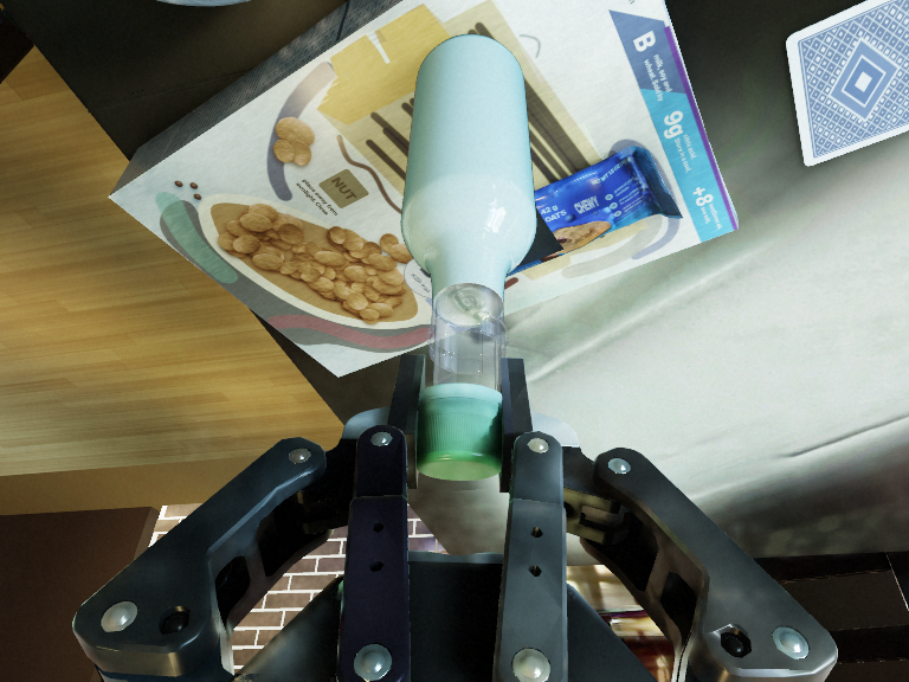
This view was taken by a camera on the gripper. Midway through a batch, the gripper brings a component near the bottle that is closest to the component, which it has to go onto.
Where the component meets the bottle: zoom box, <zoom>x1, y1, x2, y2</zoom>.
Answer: <zoom>390, 340, 560, 510</zoom>
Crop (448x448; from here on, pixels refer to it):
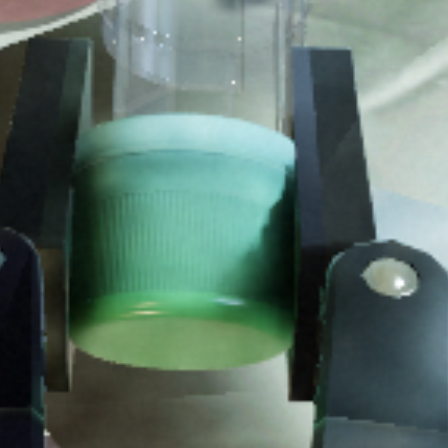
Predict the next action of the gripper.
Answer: Swing the component's rear end 10° toward the viewer, pivoting on its leading end. Move the component 2 mm to the right. Then push it straight on.
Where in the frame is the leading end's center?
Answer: (185, 157)
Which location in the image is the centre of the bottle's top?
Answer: (202, 133)
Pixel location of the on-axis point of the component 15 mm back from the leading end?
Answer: (181, 291)
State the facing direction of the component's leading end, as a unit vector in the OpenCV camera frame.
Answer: [0.03, -0.89, 0.45]
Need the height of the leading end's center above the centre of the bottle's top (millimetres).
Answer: 3 mm
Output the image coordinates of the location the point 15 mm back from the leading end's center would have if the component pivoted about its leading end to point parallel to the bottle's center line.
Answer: (182, 282)
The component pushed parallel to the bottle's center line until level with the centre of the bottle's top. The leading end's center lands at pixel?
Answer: (185, 137)
